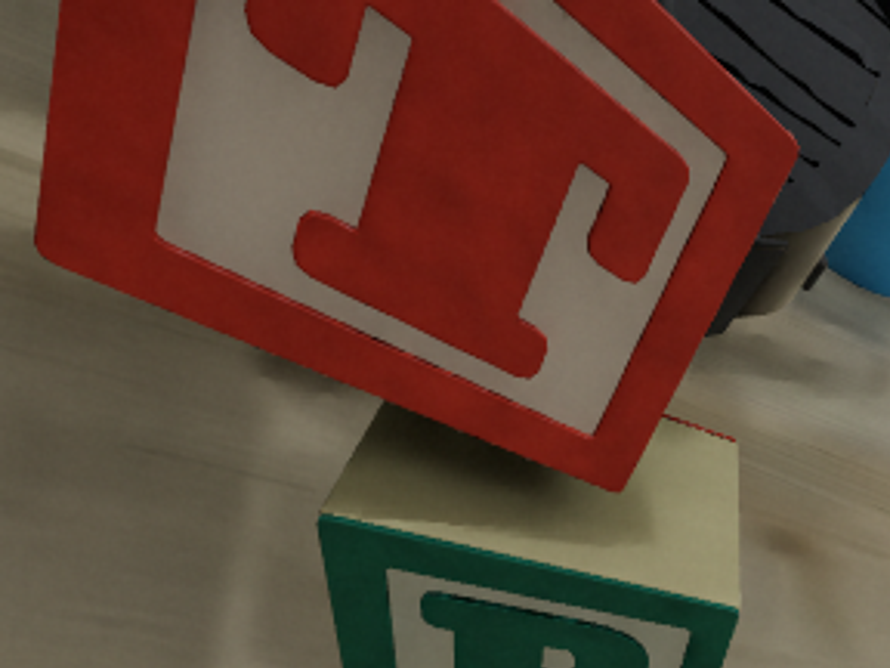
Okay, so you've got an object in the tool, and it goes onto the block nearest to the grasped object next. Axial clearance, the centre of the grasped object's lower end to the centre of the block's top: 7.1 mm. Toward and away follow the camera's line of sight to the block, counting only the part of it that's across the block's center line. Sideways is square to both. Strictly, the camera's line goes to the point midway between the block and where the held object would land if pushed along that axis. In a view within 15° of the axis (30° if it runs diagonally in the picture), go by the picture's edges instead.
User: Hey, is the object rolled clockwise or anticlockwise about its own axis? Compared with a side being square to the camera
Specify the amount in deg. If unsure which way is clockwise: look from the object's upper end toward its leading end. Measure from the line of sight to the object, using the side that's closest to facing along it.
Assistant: Anticlockwise, 6°
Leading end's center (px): (392, 317)

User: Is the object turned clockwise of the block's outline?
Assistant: No.

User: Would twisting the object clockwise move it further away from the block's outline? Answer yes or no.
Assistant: No
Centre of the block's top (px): (579, 467)
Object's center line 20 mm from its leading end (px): (481, 47)
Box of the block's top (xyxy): [309, 327, 743, 614]

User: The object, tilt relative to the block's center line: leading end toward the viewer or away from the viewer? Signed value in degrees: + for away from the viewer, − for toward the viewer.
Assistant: -9

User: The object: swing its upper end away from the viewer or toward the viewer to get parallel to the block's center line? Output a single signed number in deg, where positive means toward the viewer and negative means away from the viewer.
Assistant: 9
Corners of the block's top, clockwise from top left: (421, 327), (740, 438), (743, 614), (309, 516)
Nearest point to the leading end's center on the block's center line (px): (587, 397)

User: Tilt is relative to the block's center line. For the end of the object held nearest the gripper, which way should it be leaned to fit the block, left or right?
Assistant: left

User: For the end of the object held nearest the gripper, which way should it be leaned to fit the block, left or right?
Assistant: left
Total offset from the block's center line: 13.7 mm
